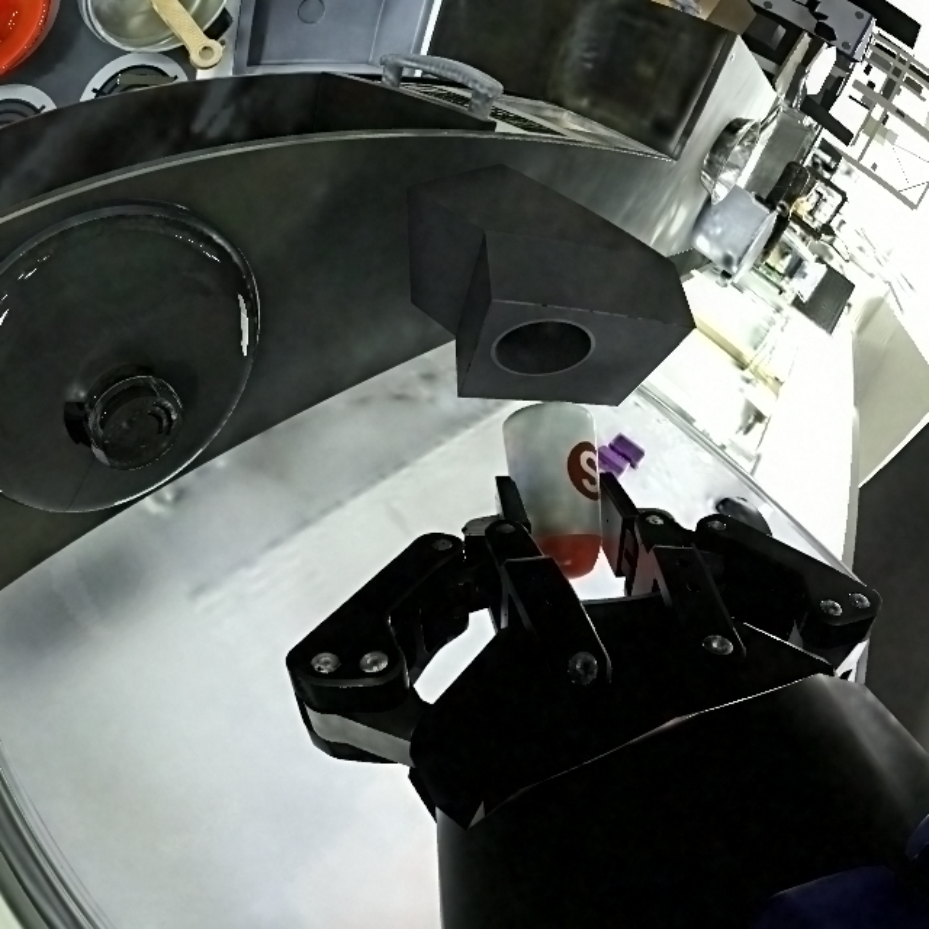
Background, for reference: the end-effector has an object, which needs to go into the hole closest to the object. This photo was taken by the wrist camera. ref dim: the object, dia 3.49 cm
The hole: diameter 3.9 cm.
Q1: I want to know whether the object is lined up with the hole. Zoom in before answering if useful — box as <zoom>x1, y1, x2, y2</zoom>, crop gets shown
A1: <zoom>300, 280, 710, 690</zoom>
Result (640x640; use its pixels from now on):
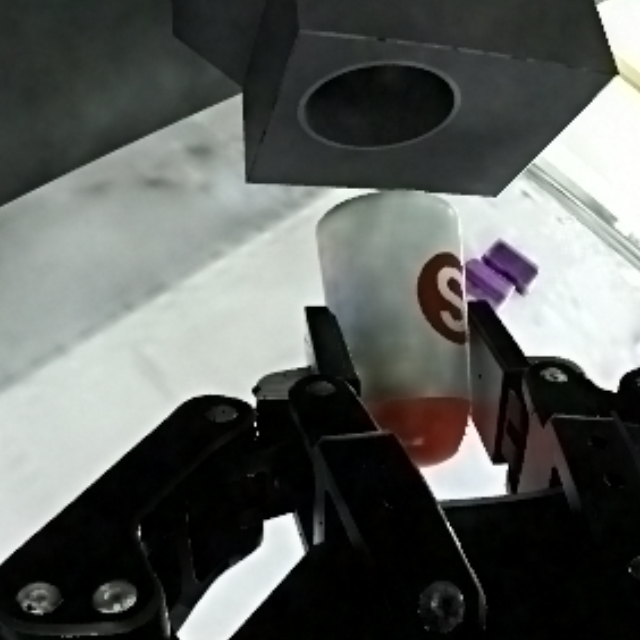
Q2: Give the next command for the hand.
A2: Shift the object 1.8 mm right. Then push it straight in.
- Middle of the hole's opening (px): x=379, y=109
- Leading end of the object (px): x=386, y=216
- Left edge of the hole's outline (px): x=304, y=119
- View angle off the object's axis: 67°
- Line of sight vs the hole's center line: 58°
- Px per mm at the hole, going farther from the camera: 2.1
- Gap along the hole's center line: 30.2 mm
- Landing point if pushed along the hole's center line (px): x=372, y=110
